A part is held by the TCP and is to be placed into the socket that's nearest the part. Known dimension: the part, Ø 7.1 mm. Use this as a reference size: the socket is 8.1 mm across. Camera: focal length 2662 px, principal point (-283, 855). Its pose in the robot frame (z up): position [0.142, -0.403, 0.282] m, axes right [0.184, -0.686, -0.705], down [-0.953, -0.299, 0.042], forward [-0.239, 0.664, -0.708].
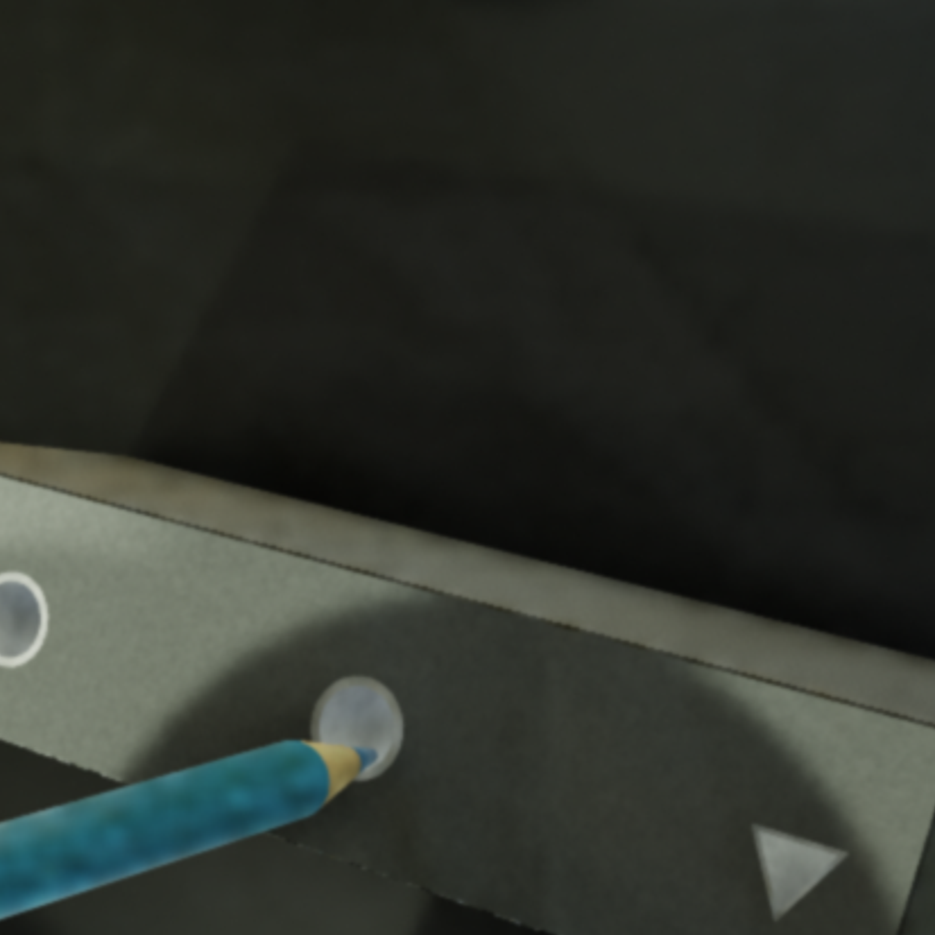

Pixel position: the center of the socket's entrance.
(356, 728)
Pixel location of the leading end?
(372, 754)
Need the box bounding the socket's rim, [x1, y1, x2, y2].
[319, 686, 394, 771]
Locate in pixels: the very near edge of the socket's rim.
(394, 727)
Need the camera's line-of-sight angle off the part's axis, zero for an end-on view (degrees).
29°
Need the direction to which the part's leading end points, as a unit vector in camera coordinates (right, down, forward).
[0.66, -0.18, 0.73]
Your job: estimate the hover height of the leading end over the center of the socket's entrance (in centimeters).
0.24 cm
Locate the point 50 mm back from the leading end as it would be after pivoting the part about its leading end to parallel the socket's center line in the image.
(41, 764)
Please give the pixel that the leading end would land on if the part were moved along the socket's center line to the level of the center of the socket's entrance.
(386, 754)
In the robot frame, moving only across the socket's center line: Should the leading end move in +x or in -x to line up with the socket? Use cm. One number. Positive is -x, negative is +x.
-0.15
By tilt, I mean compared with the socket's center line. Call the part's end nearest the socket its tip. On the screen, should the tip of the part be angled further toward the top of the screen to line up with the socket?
No
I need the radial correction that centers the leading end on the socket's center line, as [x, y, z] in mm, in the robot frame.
[1.5, 3.8, 0.0]
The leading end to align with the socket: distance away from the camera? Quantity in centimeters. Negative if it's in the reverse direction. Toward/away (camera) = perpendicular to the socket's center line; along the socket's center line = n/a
+0.32
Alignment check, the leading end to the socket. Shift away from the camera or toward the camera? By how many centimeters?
Away, 0.32 cm
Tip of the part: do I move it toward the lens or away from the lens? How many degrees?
Toward the lens, 3°
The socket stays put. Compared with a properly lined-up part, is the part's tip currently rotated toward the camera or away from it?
The tip is rotated 3° away from the camera.
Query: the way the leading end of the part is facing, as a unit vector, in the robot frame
[0.12, 0.08, -0.99]
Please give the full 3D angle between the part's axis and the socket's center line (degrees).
8°
